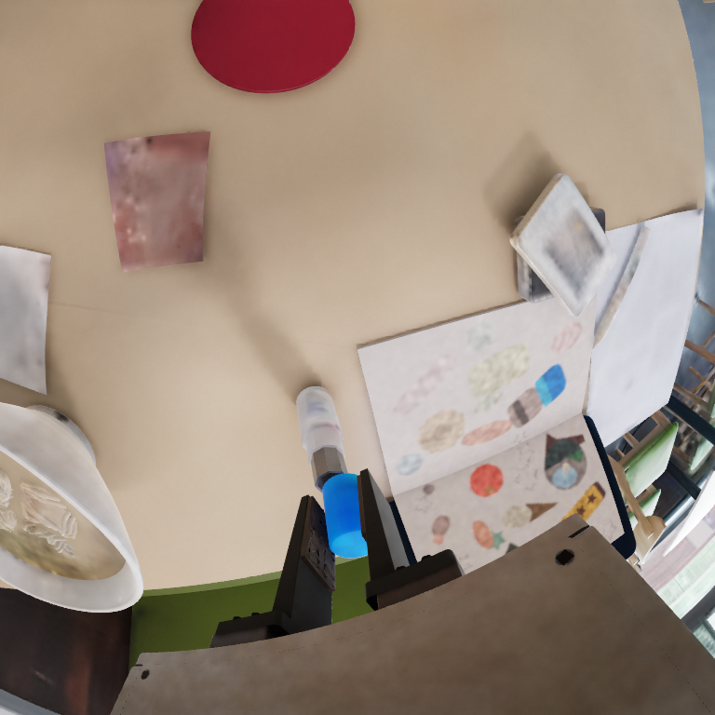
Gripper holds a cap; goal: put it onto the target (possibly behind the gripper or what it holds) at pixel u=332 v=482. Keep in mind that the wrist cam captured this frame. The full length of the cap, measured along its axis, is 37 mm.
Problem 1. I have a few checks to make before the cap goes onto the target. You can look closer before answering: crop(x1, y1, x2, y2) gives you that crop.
crop(280, 440, 400, 560)
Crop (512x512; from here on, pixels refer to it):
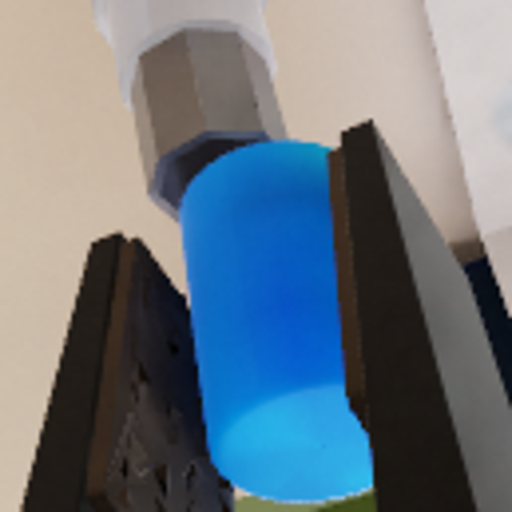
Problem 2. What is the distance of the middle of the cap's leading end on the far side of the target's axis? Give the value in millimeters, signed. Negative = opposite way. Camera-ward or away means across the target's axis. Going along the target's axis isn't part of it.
1.9
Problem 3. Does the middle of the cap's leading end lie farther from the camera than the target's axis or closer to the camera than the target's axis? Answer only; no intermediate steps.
Farther
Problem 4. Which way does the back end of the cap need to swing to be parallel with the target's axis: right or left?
Right
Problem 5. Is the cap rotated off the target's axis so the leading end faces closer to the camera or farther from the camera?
Farther
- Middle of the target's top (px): (221, 180)
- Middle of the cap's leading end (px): (275, 208)
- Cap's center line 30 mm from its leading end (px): (312, 396)
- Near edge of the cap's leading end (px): (260, 141)
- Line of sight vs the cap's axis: 46 deg
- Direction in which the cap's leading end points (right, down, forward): [-0.16, -0.41, 0.90]
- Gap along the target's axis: 5.0 mm
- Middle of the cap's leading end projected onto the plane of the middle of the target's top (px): (268, 179)
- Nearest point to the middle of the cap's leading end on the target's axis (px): (228, 209)
